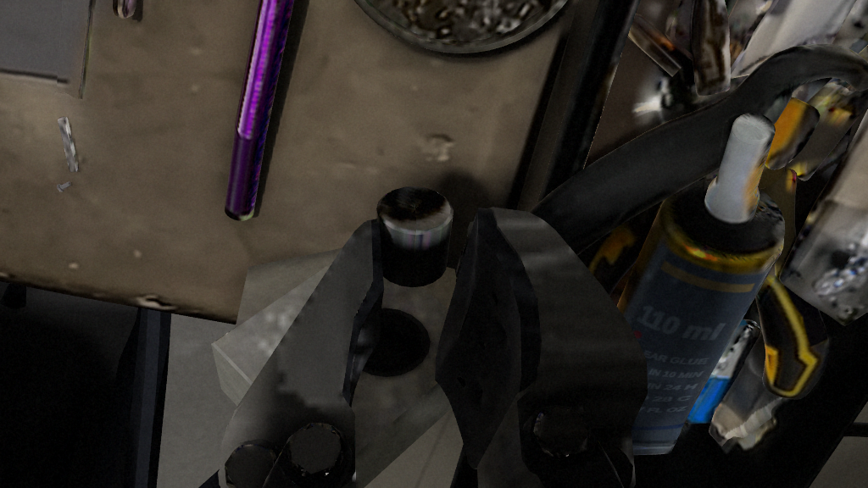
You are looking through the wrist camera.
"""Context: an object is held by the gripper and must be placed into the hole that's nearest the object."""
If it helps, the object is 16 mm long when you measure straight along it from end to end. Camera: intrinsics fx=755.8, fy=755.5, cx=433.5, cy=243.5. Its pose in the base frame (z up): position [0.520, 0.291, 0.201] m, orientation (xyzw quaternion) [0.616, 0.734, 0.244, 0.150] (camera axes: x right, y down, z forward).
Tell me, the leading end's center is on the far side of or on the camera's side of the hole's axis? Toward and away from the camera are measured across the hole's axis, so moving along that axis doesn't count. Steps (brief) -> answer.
Leading end at x=410, y=263, hole at x=385, y=340
Gap along the axis ≈ 33.8 mm
Pushed straight in, it lands at x=400, y=353
Its miss has a component of 11.3 px towards the camera
Scale that way ≈ 3.53 px/mm
Offset = 11.3 / 3.53 = 3.2 mm
Final answer: camera's side

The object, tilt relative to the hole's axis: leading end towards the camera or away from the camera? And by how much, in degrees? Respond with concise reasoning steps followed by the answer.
If it were straight, the object would be seen about 40° from end-on
It's seen about 42° from end-on
Its rear end leans 42 - 40 = 2° away from the camera, so its leading end points towards the camera
Final answer: towards, 2°

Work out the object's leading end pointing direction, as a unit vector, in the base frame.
[0.96, 0.12, -0.24]

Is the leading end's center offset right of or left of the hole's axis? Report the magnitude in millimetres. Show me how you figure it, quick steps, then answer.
Leading end at x=410, y=263, hole at x=385, y=340
Gap along the axis ≈ 33.8 mm
Pushed straight in, it lands at x=400, y=353
Its miss has a component of 16.3 px right
Scale that way ≈ 4.18 px/mm
Offset = 16.3 / 4.18 = 3.9 mm
Final answer: right, 3.9 mm

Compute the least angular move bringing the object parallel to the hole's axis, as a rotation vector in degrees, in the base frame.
[0, 2, 0]

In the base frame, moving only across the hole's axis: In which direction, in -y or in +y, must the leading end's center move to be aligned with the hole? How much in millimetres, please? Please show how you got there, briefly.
Move right ≈ -3.9 mm, along [-0.10, 0.99, 0.10]
Move away from the camera ≈ 3.2 mm, along [-0.29, 0.07, -0.95]
y: -3.9 × 0.99 + 3.2 × 0.07 = -3.6 mm
Final answer: -y, 3.6 mm

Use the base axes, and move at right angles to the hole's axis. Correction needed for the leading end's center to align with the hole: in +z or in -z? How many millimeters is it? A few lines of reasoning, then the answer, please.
Move right ≈ -3.9 mm, along [-0.10, 0.99, 0.10]
Move away from the camera ≈ 3.2 mm, along [-0.29, 0.07, -0.95]
z: -3.9 × 0.1 + 3.2 × -0.95 = -3.4 mm
Final answer: -z, 3.4 mm
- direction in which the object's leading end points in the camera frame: [-0.09, 0.69, 0.72]
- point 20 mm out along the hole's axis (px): x=389, y=290
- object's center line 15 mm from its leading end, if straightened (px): x=416, y=213
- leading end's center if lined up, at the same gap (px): x=393, y=250
